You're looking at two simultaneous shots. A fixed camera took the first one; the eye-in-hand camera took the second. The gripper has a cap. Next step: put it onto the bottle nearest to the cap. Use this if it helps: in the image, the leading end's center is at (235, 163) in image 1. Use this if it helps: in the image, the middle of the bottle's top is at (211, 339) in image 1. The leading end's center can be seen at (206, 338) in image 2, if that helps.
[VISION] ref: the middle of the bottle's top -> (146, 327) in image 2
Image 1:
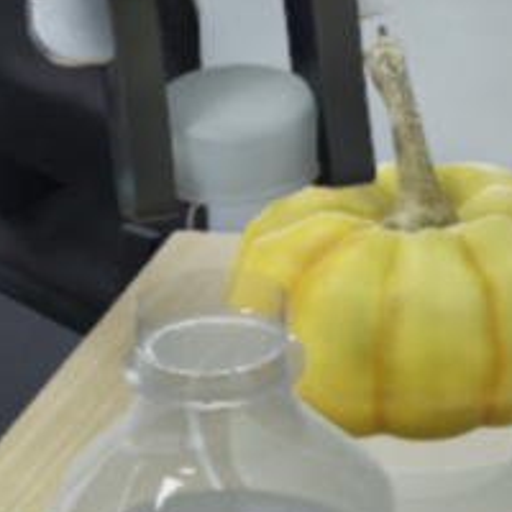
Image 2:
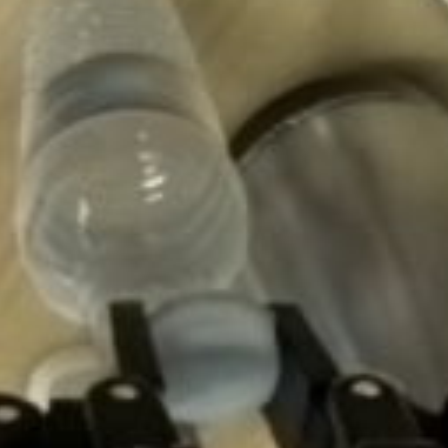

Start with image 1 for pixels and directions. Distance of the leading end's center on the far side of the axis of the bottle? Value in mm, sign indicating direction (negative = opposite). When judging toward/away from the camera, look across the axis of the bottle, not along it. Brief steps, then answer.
Image 1: leading end at (235, 163), bottle at (211, 339)
Image 2: leading end at (206, 338), bottle at (146, 327)
Let g be the gap along the axis, d the offset away from image 1's camera, and s the offset to the right in image 1
s ≈ 5.2 mm
In image 1 it looks 29.4 mm out along the axis: 0.89 g + 0.45 d - 0.01 s = 29.4
In image 2 it looks 3.7 mm out along the axis: 0.68 g - 0.69 d + 0.26 s = 3.7
Solving: g = 23.2 mm, d = 19.5 mm
Answer: +19.5
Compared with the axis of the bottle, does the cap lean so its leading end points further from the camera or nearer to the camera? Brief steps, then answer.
Leading end at (235, 163)
10 mm back along its center line: (234, 109)
If it were straight, that would be at (233, 106)
The difference has a component of 2.8 px nearer to the camera
At about 1.9 px/mm, that's 2.8 / 1.9 = 1.5 mm
Its back end leans asin(1.5 / 10) = 9° that way, so its leading end points further from the camera
Answer: further
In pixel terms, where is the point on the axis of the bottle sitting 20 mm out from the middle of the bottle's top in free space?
(206, 227)
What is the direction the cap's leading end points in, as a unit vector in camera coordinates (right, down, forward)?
[0.11, 0.78, 0.61]
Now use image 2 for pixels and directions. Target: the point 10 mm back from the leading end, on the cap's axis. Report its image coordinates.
(212, 378)
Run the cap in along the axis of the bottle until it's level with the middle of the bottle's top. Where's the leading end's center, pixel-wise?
(191, 267)
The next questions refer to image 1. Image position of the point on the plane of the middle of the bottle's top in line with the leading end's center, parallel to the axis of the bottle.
(240, 288)
